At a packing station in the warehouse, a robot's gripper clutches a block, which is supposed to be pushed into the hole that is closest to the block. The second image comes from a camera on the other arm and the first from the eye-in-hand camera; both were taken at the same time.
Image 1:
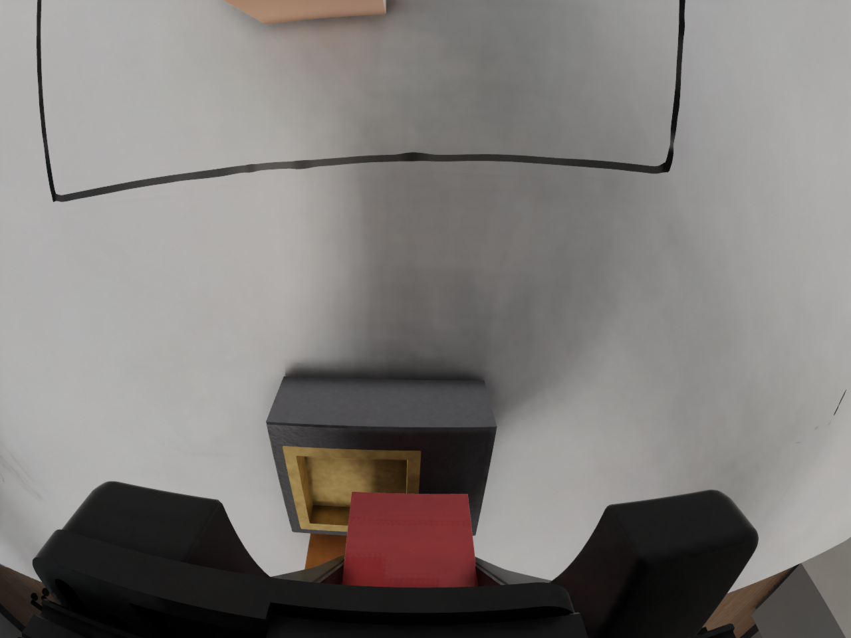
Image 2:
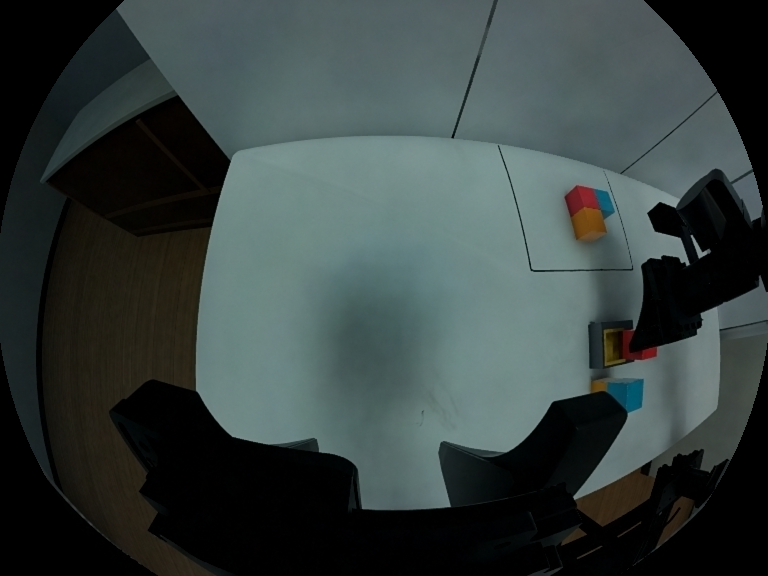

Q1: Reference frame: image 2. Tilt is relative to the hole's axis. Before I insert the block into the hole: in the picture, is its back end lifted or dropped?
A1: Dropped

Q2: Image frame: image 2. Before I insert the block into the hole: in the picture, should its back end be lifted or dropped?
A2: Lifted

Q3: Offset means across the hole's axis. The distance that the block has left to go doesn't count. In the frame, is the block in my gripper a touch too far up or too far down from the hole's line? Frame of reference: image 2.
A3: up

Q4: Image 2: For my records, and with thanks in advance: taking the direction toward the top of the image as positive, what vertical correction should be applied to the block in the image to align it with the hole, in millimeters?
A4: -2.0 mm

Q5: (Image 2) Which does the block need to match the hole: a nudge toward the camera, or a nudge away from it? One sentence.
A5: It needs a nudge toward the camera.

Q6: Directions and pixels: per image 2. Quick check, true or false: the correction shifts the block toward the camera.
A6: True
